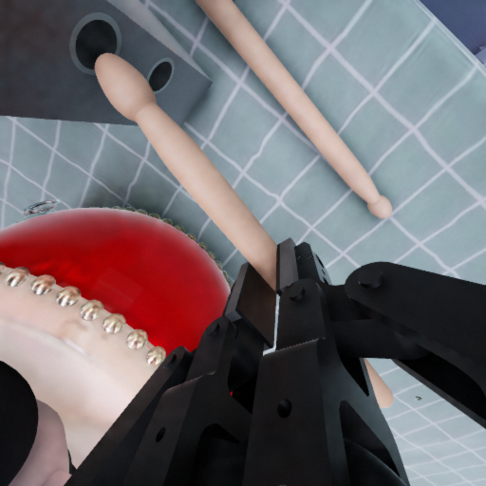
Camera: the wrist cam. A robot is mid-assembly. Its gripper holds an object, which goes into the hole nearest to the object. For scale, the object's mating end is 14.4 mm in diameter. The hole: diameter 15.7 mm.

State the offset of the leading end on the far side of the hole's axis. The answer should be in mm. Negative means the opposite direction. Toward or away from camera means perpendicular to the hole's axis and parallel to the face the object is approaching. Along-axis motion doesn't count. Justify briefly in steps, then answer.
Leading end at [101, 59], hole at [97, 46]
Gap along the axis ≈ 5.8 mm
Pushed straight in, it lands at [86, 43]
Its miss has a component of 11.0 px to the near side
Scale that way ≈ 2.86 px/mm
Offset = 11.0 / 2.86 = 3.8 mm
=> -3.8
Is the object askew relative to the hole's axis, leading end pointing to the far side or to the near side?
near side
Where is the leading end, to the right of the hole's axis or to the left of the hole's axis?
left
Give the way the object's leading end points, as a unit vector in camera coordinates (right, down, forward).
[-0.61, -0.71, -0.34]
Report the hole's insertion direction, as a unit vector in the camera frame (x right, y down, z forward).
[-0.70, -0.68, -0.20]
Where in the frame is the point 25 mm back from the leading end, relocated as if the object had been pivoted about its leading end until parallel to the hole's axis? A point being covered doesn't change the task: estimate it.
[162, 121]
